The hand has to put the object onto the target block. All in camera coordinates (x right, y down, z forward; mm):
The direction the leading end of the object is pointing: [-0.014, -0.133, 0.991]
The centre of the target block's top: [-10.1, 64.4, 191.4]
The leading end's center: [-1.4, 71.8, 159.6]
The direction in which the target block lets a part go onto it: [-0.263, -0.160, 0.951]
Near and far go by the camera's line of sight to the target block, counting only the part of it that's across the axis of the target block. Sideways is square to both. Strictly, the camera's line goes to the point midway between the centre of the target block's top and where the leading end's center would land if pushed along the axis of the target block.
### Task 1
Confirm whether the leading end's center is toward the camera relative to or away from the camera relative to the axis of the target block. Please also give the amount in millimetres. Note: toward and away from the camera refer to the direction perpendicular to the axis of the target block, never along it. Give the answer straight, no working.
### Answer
Away, 1.8 mm
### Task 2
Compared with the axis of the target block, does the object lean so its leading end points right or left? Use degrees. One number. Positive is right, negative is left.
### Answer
+13
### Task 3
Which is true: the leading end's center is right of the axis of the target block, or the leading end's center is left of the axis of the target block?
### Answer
Left
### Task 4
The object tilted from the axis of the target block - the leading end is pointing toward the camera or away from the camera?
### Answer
Away
